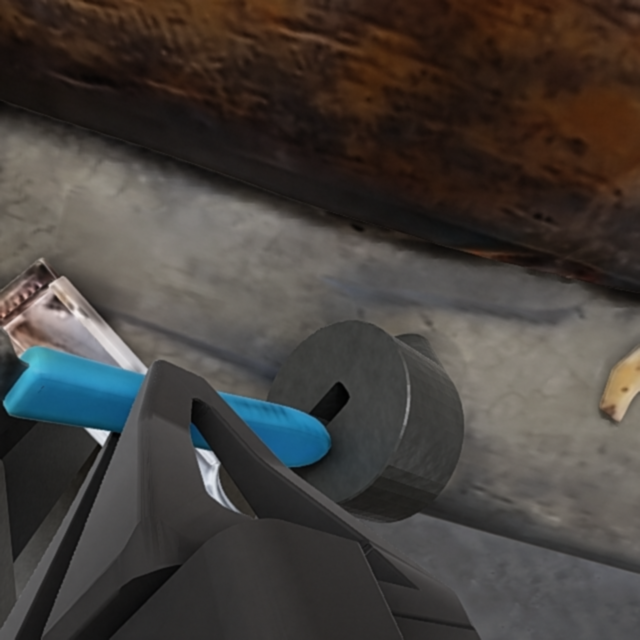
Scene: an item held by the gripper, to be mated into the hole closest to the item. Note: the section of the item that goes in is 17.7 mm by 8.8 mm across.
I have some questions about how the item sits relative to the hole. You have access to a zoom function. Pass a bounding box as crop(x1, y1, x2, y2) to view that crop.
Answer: crop(200, 340, 440, 580)
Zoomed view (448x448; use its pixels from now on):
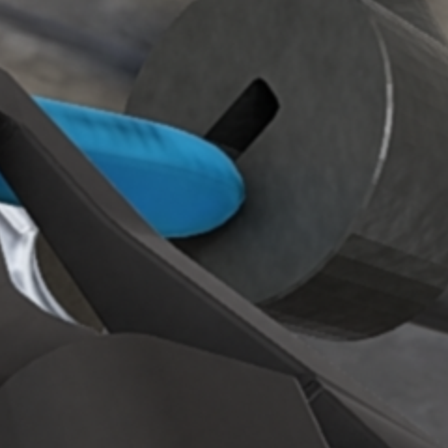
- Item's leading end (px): x=225, y=197
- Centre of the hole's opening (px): x=238, y=127
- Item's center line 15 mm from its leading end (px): x=171, y=186
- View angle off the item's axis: 37 deg
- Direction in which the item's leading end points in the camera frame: [0.58, 0.29, 0.76]
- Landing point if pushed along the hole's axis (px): x=229, y=199
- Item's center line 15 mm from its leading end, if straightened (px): x=165, y=176
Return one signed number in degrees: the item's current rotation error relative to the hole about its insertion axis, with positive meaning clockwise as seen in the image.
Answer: 4
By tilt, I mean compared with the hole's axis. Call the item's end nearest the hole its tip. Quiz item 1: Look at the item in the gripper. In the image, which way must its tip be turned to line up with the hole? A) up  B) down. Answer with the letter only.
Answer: B
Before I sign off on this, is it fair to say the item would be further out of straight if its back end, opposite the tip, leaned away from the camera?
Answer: No
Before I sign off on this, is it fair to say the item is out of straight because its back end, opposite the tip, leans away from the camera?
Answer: No
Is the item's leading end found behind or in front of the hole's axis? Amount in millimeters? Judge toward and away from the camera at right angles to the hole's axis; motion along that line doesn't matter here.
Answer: 4 mm in front
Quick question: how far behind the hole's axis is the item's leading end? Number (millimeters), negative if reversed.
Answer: -4
